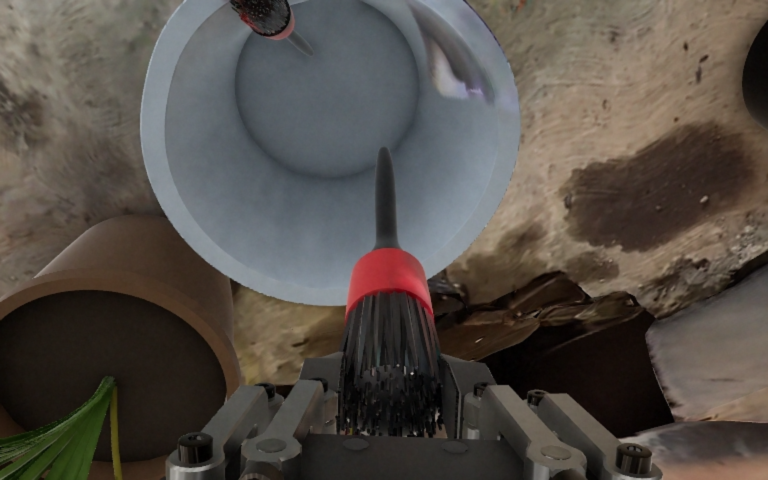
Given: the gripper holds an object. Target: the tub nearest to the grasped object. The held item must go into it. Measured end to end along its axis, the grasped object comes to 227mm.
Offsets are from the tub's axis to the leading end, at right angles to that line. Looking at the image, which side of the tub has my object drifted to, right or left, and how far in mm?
Right, 27.2 mm
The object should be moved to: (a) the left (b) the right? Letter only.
a
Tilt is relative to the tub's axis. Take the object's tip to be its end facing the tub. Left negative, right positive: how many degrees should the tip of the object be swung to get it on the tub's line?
-6°
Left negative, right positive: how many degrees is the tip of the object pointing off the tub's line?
6°
